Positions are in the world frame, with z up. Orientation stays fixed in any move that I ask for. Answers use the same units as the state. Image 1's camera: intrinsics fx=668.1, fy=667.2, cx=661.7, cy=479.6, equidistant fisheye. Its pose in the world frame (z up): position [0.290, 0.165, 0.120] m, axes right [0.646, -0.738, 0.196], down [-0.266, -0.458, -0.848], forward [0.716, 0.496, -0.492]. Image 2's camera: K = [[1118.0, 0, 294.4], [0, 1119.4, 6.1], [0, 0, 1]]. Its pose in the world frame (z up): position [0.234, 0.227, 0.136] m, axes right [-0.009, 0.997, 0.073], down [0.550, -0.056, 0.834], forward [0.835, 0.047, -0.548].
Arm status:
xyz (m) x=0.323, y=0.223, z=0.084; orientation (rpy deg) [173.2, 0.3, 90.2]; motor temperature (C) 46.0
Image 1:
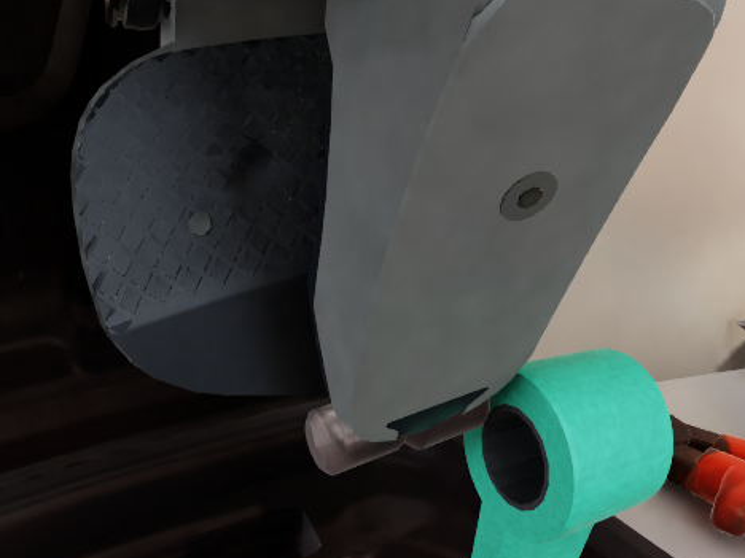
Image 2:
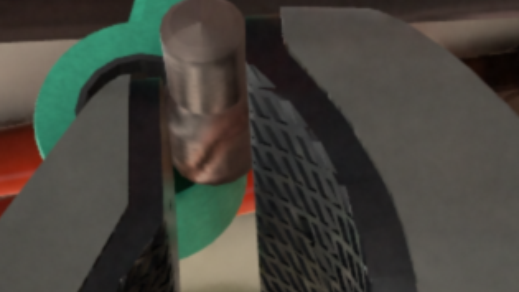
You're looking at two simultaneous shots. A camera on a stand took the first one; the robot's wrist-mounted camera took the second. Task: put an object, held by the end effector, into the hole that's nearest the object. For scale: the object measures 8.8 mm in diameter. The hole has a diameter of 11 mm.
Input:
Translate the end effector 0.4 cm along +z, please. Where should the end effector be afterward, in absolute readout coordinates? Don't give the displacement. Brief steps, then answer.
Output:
Now at x=0.323, y=0.223, z=0.084
Move by x=0.000, y=0.000, z=0.004
x: 0.323 + 0.000 = 0.323
y: 0.223 + 0.000 = 0.223
z: 0.084 + 0.004 = 0.088
Answer: x=0.323, y=0.223, z=0.088
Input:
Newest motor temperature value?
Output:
46.0 C
